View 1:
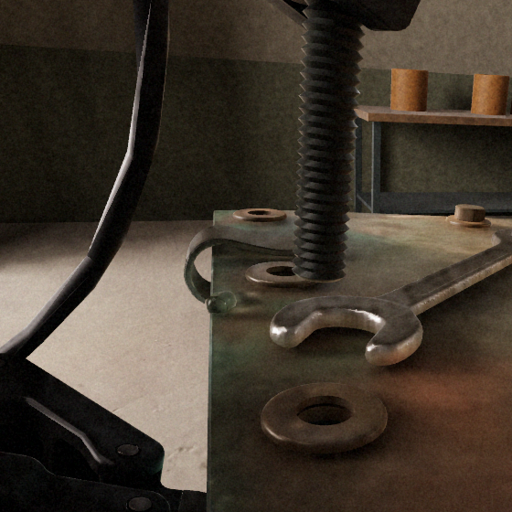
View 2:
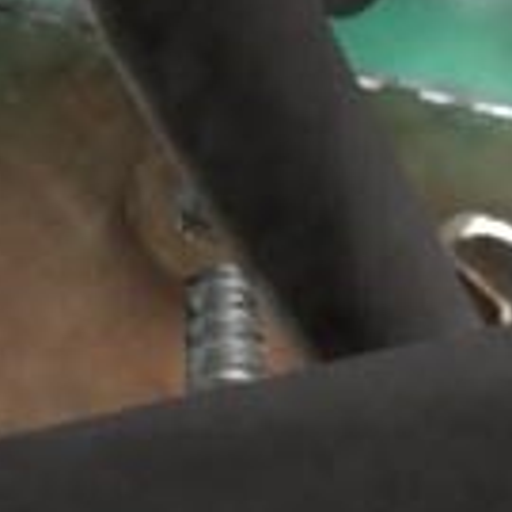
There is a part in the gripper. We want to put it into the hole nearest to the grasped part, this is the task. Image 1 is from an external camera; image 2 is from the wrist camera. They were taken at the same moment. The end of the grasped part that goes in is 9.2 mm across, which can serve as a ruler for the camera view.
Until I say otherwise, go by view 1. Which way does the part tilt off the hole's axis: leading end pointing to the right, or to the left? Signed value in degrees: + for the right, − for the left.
-2.5
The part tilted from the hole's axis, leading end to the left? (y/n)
yes
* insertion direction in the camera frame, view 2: [-0.02, -0.48, 0.88]
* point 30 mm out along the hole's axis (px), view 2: (221, 318)
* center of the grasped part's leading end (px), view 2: (222, 293)
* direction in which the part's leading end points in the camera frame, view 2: [-0.02, -0.52, 0.86]
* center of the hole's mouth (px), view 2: (215, 210)
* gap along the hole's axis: 27 mm
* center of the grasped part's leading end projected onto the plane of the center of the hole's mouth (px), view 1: (316, 411)
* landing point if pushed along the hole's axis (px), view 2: (217, 199)
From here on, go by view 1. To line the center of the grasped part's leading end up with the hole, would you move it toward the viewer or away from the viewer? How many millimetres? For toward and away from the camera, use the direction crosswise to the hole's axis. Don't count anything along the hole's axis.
0 mm
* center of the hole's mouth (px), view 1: (325, 410)
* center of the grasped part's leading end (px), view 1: (318, 276)
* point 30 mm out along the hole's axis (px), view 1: (328, 257)
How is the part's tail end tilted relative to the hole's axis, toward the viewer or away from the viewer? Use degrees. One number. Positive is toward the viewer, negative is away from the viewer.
-1.0
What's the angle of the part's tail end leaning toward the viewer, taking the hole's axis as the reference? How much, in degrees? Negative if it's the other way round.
-1.0
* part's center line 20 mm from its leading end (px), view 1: (326, 153)
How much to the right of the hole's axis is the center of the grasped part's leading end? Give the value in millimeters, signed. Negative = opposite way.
-2
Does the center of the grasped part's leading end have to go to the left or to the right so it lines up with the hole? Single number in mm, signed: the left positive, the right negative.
-2
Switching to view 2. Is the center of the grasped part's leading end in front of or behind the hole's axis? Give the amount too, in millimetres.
in front, 2 mm
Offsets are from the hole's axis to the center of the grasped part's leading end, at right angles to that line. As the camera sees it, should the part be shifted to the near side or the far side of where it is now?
the far side
